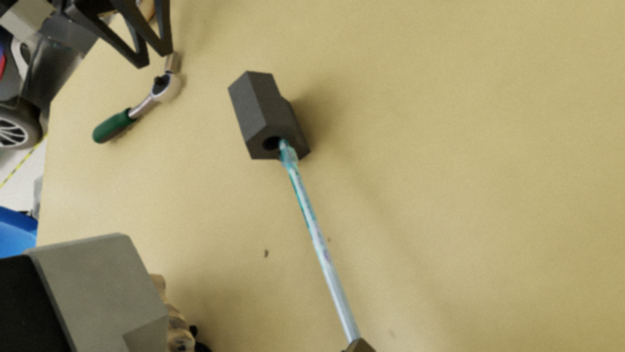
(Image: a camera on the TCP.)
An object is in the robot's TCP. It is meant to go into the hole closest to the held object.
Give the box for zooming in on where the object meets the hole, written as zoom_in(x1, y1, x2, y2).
zoom_in(240, 110, 340, 210)
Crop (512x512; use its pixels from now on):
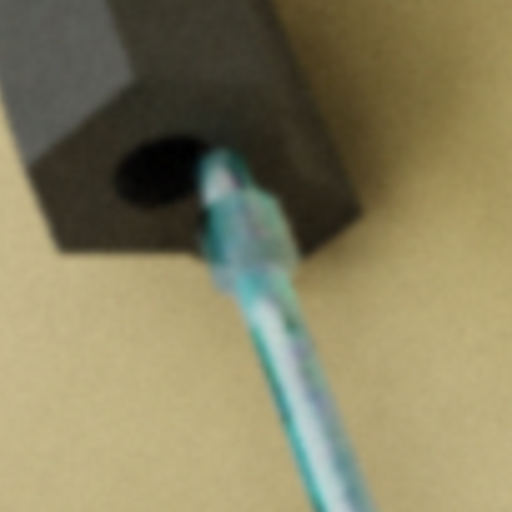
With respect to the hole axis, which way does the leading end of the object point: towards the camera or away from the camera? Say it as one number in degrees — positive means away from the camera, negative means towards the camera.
+5
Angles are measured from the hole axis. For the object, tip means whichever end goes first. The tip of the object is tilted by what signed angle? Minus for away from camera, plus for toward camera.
-5°
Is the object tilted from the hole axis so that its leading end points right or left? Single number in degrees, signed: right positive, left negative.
+1
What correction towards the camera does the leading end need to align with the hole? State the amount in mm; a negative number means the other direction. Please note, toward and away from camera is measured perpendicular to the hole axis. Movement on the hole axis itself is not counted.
-0.3
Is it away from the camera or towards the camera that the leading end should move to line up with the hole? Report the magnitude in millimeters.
Away, 0.3 mm
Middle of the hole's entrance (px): (164, 172)
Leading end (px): (216, 163)
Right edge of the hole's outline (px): (215, 153)
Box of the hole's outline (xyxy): [113, 135, 216, 207]
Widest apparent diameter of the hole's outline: 106 px
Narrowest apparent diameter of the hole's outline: 66 px
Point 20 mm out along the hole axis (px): (211, 298)
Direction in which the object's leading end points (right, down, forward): [-0.30, -0.73, 0.61]
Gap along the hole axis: 1.8 mm
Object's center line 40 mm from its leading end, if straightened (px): (320, 428)
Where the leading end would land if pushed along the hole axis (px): (212, 153)
